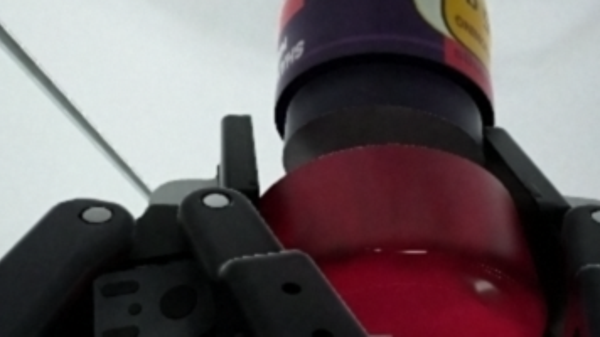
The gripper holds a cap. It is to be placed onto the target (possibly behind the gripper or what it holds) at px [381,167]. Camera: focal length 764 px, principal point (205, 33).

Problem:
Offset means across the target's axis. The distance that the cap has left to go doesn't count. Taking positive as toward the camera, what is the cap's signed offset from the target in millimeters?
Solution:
+5.9 mm
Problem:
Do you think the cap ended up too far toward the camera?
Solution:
Yes
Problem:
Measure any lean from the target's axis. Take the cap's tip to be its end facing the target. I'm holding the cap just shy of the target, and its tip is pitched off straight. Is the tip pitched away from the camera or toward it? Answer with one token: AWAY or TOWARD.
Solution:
AWAY
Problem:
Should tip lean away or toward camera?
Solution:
toward
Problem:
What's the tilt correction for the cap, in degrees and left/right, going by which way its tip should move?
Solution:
8° right
